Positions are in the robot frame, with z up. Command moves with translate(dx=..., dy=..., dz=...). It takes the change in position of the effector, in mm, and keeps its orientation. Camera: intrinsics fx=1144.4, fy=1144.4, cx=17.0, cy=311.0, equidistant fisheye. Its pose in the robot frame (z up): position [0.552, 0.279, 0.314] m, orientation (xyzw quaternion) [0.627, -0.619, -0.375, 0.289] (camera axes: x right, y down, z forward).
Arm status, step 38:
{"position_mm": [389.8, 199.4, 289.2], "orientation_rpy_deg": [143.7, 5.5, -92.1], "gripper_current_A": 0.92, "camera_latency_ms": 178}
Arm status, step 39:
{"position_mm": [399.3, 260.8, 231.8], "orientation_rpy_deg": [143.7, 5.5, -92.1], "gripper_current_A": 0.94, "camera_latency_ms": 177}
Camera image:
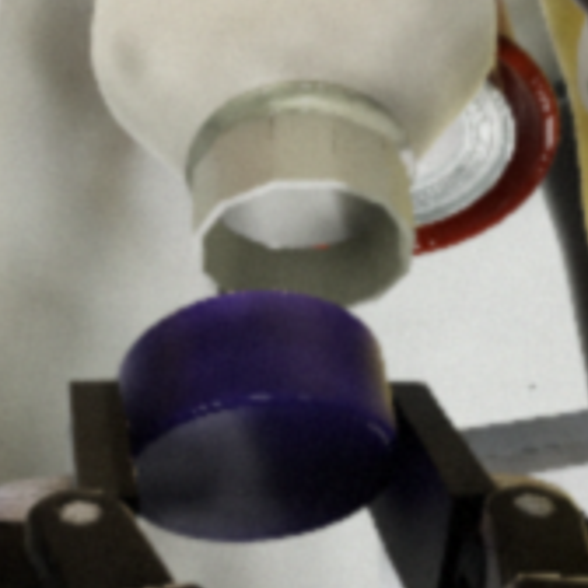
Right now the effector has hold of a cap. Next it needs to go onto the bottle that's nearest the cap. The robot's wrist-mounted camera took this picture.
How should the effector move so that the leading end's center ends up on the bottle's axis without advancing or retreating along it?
translate(dx=1.3, dy=-8.8, dz=0.0)
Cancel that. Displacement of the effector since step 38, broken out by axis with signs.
[9.5, 61.4, -57.4]
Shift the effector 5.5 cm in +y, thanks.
translate(dx=0.0, dy=55.0, dz=0.0)
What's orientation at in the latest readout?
[143.7, 5.5, -92.1]
